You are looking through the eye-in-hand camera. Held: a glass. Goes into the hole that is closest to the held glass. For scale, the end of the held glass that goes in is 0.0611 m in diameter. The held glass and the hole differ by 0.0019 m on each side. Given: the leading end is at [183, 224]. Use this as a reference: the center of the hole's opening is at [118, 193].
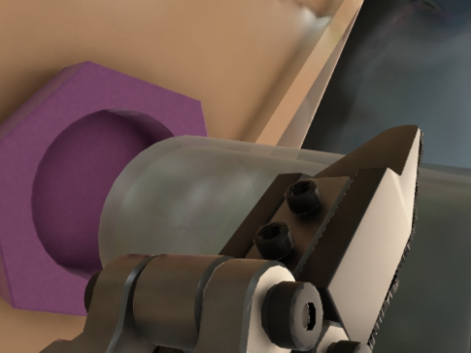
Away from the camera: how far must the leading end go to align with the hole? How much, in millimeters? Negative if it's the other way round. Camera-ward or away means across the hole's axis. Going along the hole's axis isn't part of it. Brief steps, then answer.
Leading end at [183, 224], hole at [118, 193]
Gap along the axis ≈ 37.2 mm
Pushed straight in, it lands at [136, 212]
Its miss has a component of 22.3 px away from the camera
Scale that way ≈ 2.37 px/mm
Offset = 22.3 / 2.37 = 9.4 mm
So: -9.4
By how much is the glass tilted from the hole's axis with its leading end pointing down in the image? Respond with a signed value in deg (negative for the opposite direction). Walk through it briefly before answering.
Leading end at [183, 224]
50 mm back along its center line: [276, 265]
If it were straight, that would be at [276, 248]
The difference has a component of 17.1 px down in the image
At about 3.92 px/mm, that's 17.1 / 3.92 = 4.4 mm
Its tail end leans asin(4.4 / 50) = 5° that way, so its leading end points up in the image
So: -5
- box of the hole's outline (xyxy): [31, 109, 191, 281]
